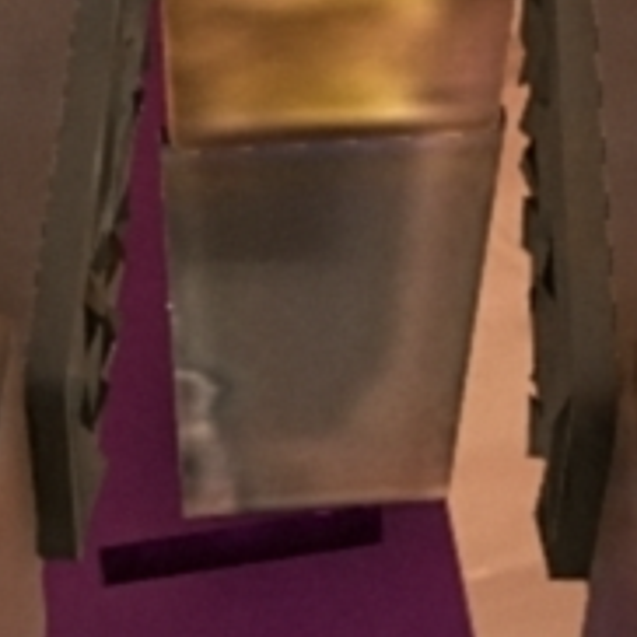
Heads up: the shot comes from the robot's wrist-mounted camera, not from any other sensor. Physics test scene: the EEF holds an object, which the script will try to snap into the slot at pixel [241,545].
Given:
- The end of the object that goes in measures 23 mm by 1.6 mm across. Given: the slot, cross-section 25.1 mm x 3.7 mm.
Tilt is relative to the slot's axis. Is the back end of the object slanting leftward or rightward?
It slants rightward.
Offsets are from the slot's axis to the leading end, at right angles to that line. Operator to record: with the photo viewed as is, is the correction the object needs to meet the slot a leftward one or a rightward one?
Leftward
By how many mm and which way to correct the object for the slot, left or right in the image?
6.9 mm left
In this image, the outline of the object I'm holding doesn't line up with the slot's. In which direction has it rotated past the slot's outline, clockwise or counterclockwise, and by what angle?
Clockwise, 4°.
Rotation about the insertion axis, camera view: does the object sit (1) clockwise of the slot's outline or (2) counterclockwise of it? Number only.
1
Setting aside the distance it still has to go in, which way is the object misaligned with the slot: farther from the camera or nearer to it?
Farther
